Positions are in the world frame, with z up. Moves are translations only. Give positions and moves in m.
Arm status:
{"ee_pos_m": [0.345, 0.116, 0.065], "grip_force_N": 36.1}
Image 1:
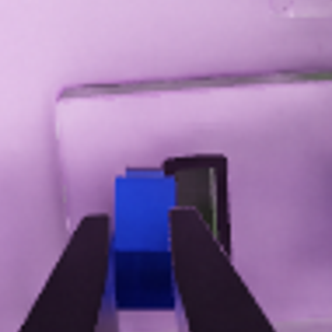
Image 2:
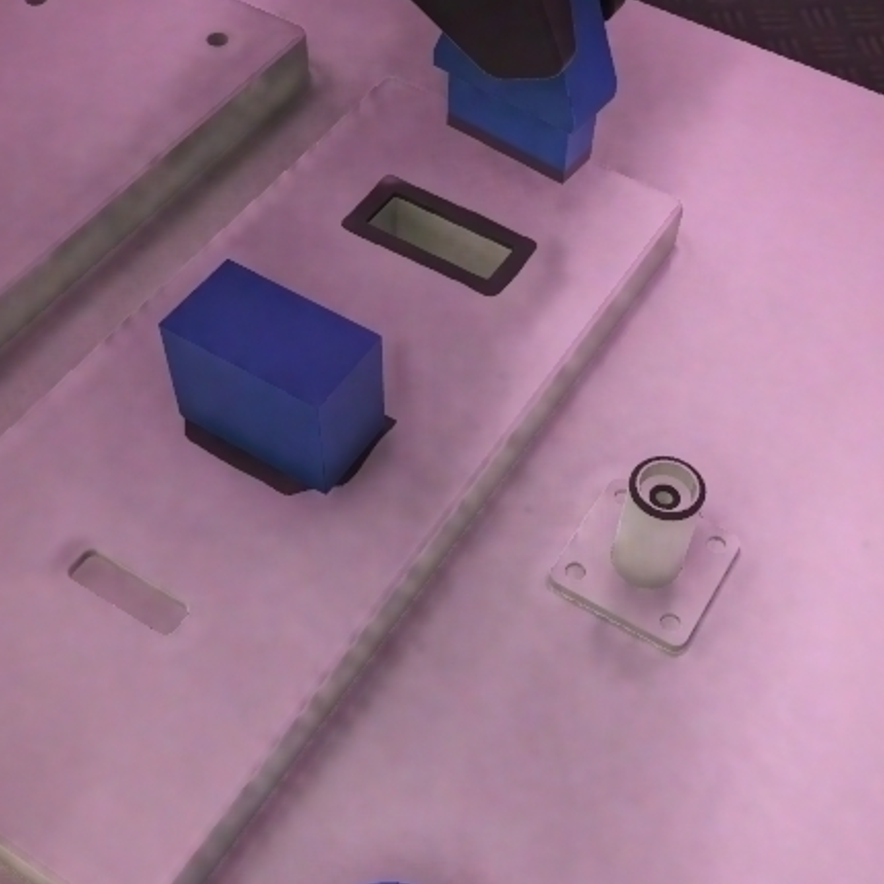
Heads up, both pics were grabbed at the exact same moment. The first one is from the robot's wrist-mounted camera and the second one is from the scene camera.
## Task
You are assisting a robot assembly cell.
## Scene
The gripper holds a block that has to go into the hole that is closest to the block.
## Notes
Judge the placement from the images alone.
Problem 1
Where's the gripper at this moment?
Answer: [0.345, 0.116, 0.065]
